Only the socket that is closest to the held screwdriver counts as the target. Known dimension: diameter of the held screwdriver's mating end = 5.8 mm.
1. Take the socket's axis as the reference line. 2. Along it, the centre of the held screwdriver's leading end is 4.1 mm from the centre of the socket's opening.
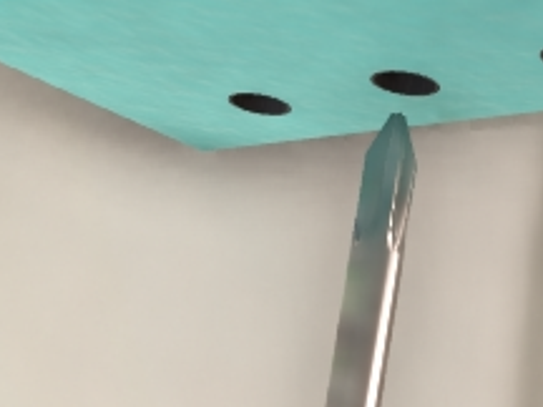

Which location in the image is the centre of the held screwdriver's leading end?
(398, 114)
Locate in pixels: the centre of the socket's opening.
(404, 83)
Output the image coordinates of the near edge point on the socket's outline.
(406, 72)
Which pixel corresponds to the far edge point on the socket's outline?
(403, 93)
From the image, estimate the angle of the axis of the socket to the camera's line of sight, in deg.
71.2°
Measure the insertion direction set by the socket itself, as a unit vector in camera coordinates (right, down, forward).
[0.15, -0.99, 0.03]
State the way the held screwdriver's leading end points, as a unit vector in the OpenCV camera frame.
[0.16, -0.98, 0.12]
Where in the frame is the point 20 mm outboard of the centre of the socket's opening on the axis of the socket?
(376, 264)
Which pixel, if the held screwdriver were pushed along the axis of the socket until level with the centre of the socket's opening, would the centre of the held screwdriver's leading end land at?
(404, 77)
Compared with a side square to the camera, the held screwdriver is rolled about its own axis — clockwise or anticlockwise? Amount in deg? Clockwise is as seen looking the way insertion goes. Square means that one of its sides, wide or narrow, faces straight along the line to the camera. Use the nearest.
anticlockwise, 30.1°
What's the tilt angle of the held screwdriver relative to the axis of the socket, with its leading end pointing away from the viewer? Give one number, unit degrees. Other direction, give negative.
5.3
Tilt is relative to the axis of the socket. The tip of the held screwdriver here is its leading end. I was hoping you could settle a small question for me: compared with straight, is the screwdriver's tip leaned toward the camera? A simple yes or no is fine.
No
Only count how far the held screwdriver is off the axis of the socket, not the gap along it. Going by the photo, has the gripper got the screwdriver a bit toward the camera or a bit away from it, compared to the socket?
A bit toward the camera, 1.9 mm.
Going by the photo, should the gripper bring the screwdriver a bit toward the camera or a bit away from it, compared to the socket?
A bit away from the camera, 1.9 mm.
